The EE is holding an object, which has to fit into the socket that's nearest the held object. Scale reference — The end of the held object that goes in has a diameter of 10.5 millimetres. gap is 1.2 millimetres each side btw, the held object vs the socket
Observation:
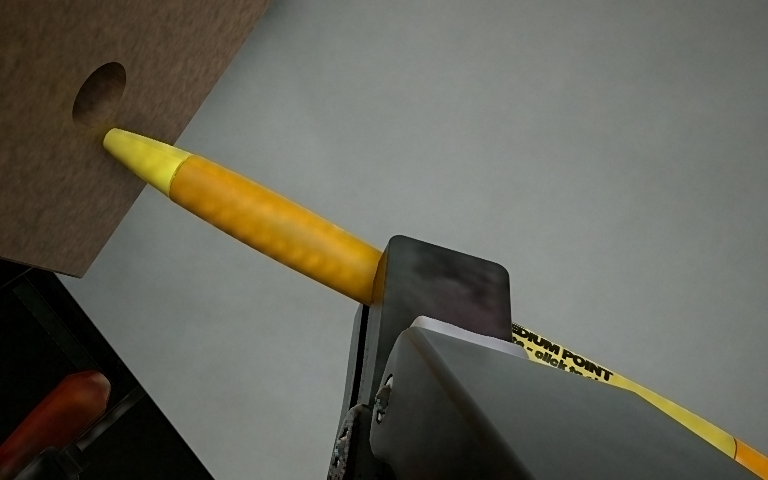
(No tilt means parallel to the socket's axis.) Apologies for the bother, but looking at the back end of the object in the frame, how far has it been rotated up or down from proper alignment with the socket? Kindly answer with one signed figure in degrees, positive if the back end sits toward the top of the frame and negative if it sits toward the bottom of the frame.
+4°
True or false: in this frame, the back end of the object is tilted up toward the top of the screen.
True
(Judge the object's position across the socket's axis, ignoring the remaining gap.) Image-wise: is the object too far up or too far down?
Too far down
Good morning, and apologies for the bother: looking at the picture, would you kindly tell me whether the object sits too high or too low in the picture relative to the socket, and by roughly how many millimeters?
Too low, by 5.2 mm
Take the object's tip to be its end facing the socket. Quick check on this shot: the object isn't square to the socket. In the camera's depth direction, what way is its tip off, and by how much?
Toward the camera, 2°
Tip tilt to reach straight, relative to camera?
2° away from the camera.
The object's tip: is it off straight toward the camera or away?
Toward, by 2°.
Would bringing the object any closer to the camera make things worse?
No
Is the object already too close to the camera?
No
